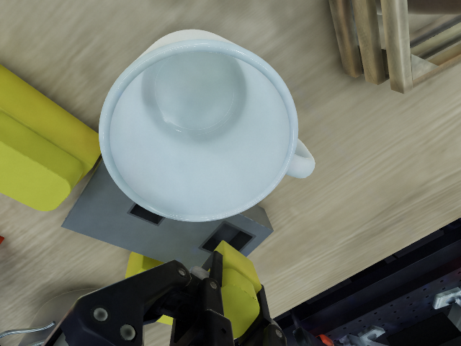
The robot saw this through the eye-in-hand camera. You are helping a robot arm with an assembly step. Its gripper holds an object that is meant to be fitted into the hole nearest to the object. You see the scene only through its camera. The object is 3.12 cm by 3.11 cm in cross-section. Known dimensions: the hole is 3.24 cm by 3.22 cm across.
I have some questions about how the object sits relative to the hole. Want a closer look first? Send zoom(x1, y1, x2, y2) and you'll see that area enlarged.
zoom(130, 156, 320, 346)
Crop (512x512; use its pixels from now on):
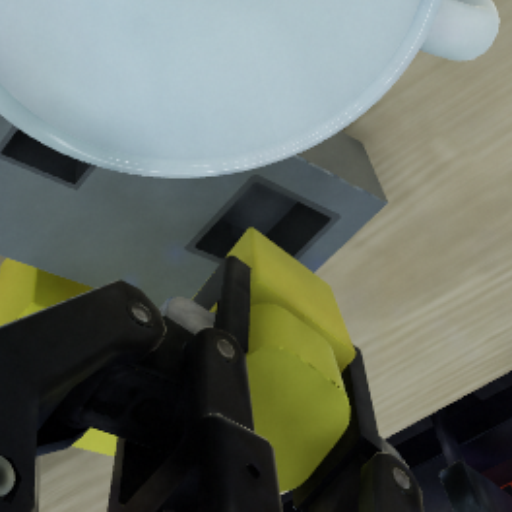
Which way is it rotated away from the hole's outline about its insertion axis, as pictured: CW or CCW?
CW
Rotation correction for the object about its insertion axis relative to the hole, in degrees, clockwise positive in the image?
-3.1
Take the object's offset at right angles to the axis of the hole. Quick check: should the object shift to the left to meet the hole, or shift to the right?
It should shift to the right.
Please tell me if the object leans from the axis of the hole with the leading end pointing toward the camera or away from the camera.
Away
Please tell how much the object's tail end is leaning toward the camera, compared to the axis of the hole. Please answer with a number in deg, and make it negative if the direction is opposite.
28.4
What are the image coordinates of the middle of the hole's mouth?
[263, 232]
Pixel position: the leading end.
[258, 297]
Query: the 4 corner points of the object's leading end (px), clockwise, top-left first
[250, 225], [332, 287], [267, 369], [184, 308]
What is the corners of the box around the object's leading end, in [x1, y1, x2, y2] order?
[184, 225, 332, 369]
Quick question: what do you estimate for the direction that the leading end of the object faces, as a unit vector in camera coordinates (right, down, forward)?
[-0.08, -0.07, 0.99]
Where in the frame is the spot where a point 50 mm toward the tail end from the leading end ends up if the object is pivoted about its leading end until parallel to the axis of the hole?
[291, 477]
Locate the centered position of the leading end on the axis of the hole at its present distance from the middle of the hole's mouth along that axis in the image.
[275, 291]
